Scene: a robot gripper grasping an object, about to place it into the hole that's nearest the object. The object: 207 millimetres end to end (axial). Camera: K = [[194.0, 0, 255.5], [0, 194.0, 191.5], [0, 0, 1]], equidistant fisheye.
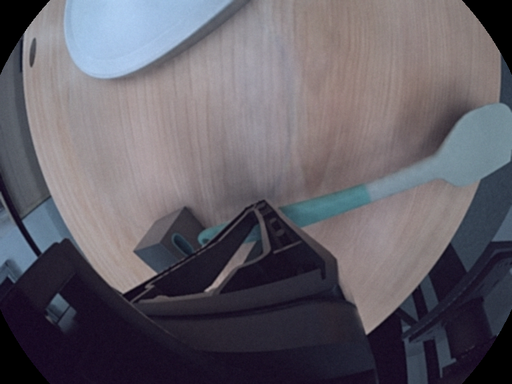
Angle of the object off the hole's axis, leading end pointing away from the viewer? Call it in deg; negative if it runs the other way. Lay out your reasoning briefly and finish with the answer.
If it were straight, the object would be seen about 44° from end-on
It's seen about 43° from end-on
Its rear end leans 44 - 43 = 1° toward the viewer, so its leading end points away from the viewer
So: 1

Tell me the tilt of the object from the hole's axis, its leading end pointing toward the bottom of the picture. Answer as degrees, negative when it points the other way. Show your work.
Leading end at (201, 241)
50 mm back along its center line: (265, 224)
If it were straight, that would be at (265, 222)
The difference has a component of 2.5 px toward the bottom of the picture
At about 1.89 px/mm, that's 2.5 / 1.89 = 1.3 mm
Its rear end leans asin(1.3 / 50) = 1° that way, so its leading end points toward the top of the picture
So: -1

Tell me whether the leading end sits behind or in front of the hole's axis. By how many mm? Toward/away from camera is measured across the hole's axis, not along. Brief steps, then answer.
Leading end at (201, 241), hole at (183, 245)
Gap along the axis ≈ 9.3 mm
Pushed straight in, it lands at (192, 243)
Its miss has a component of 9.2 px away from the viewer
Scale that way ≈ 1.09 px/mm
Offset = 9.2 / 1.09 = 8.4 mm
So: 8.4 mm behind
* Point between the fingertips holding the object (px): (265, 222)
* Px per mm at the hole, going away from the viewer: 1.1
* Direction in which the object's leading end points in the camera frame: [-0.83, 0.32, 0.45]
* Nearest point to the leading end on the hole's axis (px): (191, 243)
